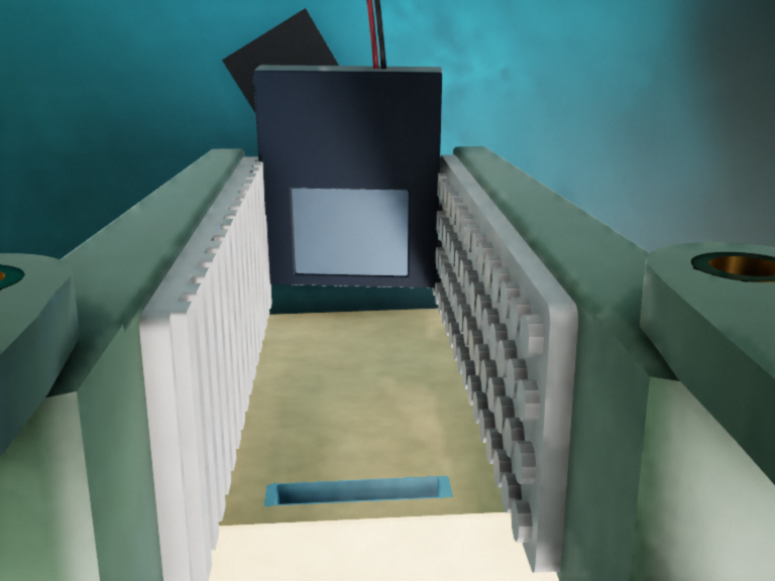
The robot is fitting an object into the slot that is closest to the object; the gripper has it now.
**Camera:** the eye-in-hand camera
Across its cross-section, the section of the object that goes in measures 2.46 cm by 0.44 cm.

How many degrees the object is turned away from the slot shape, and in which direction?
6.5° clockwise
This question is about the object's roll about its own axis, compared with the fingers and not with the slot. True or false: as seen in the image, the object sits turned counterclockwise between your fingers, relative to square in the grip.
False
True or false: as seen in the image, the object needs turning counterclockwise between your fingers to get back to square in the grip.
True
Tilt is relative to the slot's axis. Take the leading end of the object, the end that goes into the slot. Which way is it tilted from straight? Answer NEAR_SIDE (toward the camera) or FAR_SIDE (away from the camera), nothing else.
FAR_SIDE
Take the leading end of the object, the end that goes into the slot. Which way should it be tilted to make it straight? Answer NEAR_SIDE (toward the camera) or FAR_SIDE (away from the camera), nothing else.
NEAR_SIDE
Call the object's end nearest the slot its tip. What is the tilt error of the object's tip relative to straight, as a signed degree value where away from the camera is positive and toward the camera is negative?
+6.6°
